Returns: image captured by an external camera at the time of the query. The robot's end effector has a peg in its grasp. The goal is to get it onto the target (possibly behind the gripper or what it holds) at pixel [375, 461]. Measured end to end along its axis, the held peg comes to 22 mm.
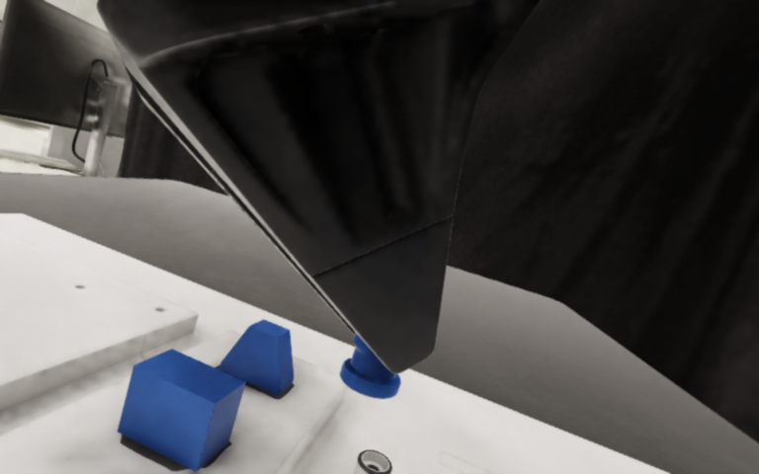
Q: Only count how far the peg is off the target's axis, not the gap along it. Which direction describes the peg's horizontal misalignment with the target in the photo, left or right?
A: Left

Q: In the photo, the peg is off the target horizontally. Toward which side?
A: The left side

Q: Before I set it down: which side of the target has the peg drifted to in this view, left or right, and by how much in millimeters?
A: Left, 7.3 millimeters

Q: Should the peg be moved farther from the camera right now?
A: No

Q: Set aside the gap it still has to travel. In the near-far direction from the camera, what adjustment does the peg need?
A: Move it nearer the camera.

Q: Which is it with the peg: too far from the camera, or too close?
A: Too far from the camera, 2.0 mm.

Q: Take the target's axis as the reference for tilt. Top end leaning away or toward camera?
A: away

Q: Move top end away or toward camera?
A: toward
